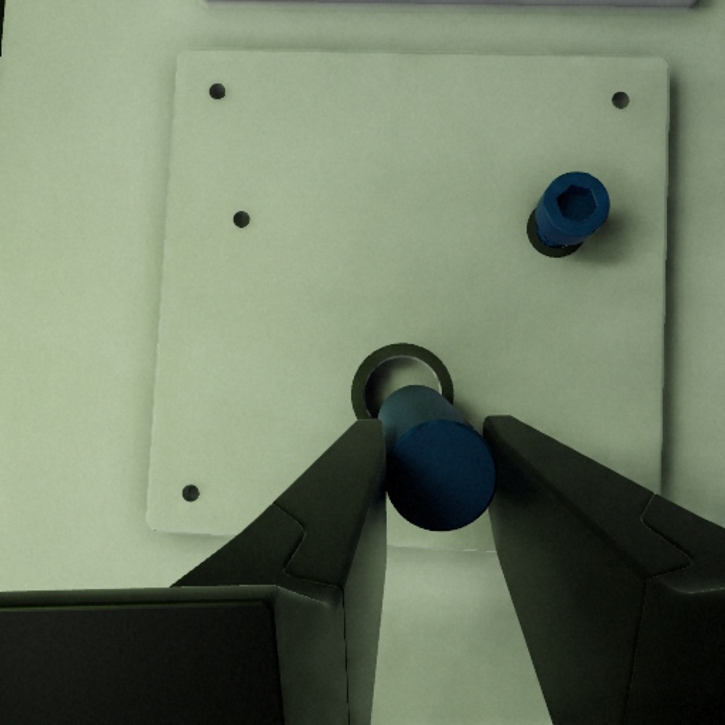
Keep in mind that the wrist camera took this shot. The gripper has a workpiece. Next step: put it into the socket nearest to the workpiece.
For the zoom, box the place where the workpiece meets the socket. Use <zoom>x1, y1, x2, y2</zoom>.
<zoom>270, 310, 520, 560</zoom>
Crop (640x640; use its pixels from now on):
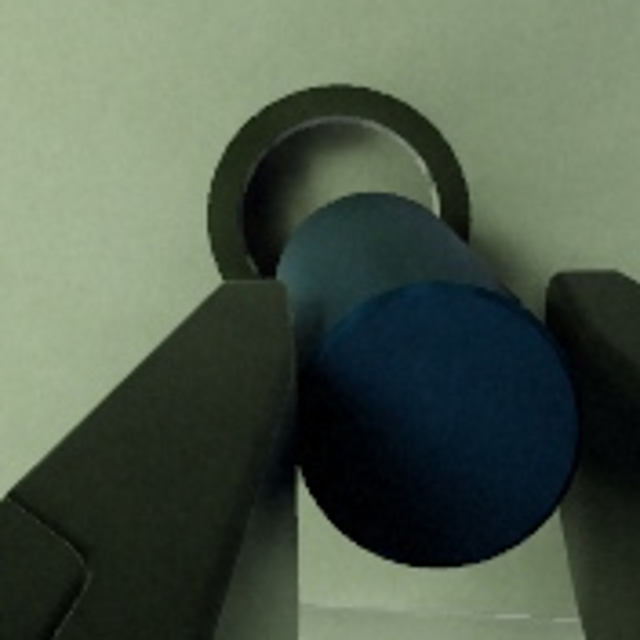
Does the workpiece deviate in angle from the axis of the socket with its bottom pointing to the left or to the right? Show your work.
Bottom at [372, 288]
30 mm back along its center line: [406, 359]
If it were straight, that would be at [381, 298]
The difference has a component of 24.9 px to the right
At about 15.25 px/mm, that's 24.9 / 15.25 = 1.6 mm
Its rear end leans asin(1.6 / 30) = 3° that way, so its bottom points to the left
So: Left
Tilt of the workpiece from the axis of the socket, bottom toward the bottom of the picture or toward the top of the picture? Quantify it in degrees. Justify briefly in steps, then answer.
Bottom at [372, 288]
30 mm back along its center line: [406, 359]
If it were straight, that would be at [381, 298]
The difference has a component of 61.3 px toward the bottom of the picture
At about 15.27 px/mm, that's 61.3 / 15.27 = 4.0 mm
Its rear end leans asin(4.0 / 30) = 8° that way, so its bottom points toward the top of the picture
So: Up, 8 degrees
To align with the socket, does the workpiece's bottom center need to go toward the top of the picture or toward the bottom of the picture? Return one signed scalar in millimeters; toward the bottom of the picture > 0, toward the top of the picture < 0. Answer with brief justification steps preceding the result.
Bottom at [372, 288], socket at [338, 216]
Gap along the axis ≈ 2.5 mm
Pushed straight in, it lands at [371, 287]
Its miss has a component of 71.3 px toward the bottom of the picture
Scale that way ≈ 11.87 px/mm
Offset = 71.3 / 11.87 = 6.0 mm
So: -6.0
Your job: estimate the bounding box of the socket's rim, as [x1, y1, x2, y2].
[237, 115, 440, 318]
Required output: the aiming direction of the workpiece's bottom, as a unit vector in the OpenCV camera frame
[0.00, -0.07, 1.00]
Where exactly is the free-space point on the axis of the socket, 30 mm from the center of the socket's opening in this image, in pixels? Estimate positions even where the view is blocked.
[338, 207]
